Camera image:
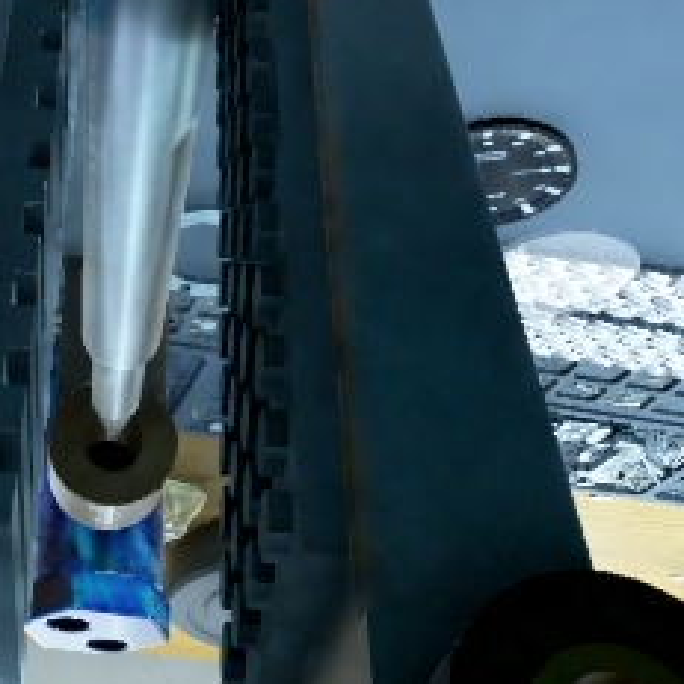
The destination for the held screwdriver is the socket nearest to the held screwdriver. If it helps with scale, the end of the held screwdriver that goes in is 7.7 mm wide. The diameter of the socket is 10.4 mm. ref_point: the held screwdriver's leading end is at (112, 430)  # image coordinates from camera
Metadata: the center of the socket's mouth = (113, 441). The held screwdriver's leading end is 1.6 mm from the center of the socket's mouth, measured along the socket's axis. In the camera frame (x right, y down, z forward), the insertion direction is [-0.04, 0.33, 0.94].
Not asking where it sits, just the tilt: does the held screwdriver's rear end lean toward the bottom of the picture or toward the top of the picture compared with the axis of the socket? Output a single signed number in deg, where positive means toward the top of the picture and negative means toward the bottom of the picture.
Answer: 4.3

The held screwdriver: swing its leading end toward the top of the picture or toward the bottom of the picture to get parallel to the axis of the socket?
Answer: up

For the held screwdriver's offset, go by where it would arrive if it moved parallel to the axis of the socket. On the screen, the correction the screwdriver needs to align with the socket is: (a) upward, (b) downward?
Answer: (b) downward

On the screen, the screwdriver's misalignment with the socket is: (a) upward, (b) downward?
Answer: (a) upward
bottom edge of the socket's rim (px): (113, 470)
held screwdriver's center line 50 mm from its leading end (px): (122, 324)
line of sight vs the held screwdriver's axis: 16.6°
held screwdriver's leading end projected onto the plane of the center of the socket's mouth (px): (112, 432)
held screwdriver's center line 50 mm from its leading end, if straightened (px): (127, 350)
